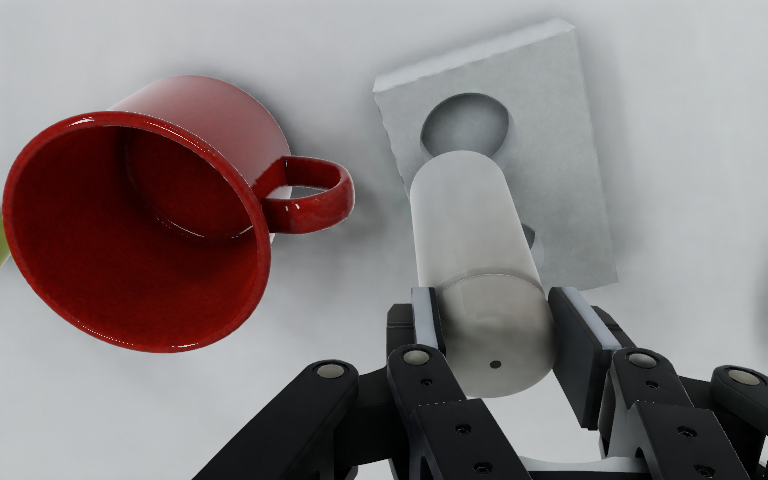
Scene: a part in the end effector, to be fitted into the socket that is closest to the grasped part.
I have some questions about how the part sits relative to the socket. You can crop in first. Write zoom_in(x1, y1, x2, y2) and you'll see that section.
zoom_in(260, 30, 670, 440)
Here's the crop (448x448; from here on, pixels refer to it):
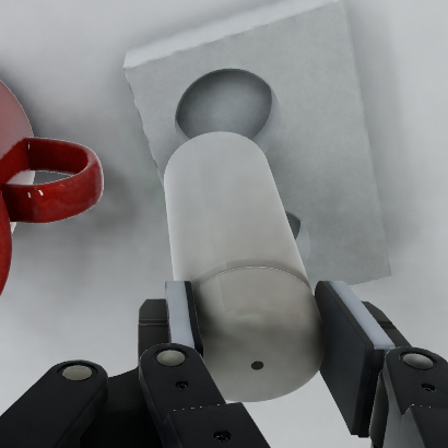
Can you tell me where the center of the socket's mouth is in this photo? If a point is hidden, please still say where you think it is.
[227, 120]
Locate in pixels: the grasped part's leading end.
[215, 174]
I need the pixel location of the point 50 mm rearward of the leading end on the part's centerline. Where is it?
[235, 268]
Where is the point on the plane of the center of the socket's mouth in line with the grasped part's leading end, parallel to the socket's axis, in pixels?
[213, 162]
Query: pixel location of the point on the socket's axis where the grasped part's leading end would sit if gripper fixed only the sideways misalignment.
[230, 131]
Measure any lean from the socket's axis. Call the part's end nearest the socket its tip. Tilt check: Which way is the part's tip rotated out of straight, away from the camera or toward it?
The tip is rotated 11.0° toward the camera.
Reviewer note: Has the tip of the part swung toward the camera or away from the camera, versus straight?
The tip has swung 11.0° toward the camera.
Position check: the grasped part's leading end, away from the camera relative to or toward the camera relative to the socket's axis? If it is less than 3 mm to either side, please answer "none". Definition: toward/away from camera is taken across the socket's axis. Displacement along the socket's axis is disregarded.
away
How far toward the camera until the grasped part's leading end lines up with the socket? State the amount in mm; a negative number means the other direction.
+14.2
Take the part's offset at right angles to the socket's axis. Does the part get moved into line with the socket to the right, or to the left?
right
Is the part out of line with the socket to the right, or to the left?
left
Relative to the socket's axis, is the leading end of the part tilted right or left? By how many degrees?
left, 0.4°
